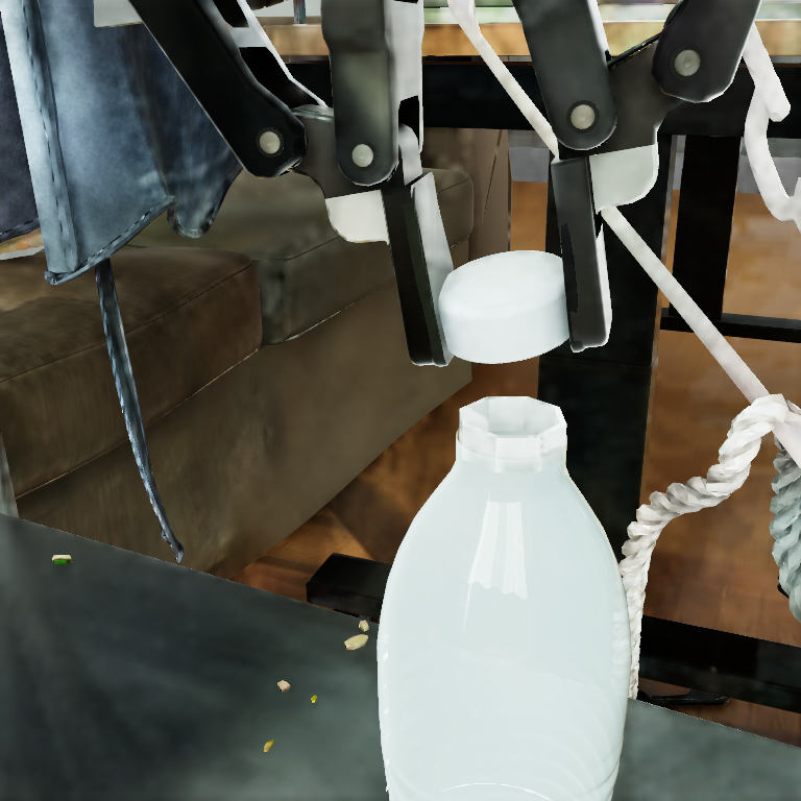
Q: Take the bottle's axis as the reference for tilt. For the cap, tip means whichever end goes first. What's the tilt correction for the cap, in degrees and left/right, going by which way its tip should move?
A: 11° left
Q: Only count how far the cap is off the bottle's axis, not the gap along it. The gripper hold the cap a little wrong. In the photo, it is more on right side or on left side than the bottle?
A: Left side
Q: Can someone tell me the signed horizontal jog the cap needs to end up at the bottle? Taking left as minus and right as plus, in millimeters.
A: +0.7 mm
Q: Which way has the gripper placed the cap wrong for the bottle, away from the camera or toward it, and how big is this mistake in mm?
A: Toward the camera, 1.5 mm.
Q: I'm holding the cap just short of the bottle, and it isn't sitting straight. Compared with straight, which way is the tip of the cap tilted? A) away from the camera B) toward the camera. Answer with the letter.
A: A
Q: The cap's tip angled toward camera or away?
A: away
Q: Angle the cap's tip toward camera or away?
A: toward
